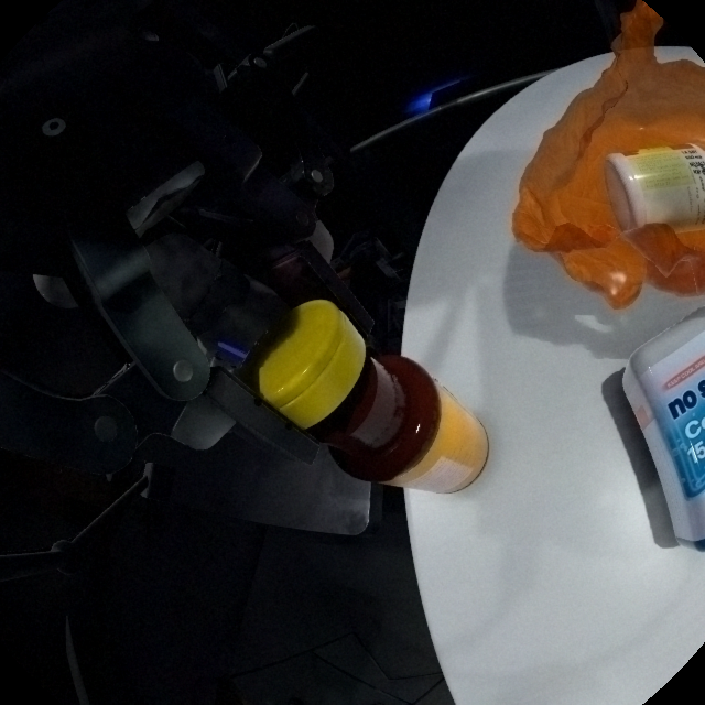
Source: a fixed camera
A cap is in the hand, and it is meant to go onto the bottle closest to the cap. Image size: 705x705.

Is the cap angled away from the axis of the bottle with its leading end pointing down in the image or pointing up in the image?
down

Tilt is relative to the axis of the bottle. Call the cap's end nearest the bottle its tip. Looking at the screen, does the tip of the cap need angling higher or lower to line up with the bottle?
Higher

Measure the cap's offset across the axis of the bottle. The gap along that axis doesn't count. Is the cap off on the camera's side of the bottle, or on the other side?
the other side

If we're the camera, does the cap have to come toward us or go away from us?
toward us

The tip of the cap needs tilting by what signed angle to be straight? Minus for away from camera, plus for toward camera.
-7°

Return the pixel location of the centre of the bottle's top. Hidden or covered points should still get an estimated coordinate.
x=334, y=393

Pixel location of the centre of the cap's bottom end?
x=311, y=376

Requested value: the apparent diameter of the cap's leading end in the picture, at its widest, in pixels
127 px

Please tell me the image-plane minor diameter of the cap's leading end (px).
67 px

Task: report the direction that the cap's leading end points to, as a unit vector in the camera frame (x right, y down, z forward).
[0.56, 0.62, 0.55]

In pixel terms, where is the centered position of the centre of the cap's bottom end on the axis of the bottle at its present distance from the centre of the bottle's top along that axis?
x=317, y=384

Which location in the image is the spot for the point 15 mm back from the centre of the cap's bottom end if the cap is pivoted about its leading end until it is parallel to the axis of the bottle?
x=275, y=356

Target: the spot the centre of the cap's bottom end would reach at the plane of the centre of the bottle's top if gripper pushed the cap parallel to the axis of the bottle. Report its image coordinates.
x=328, y=385
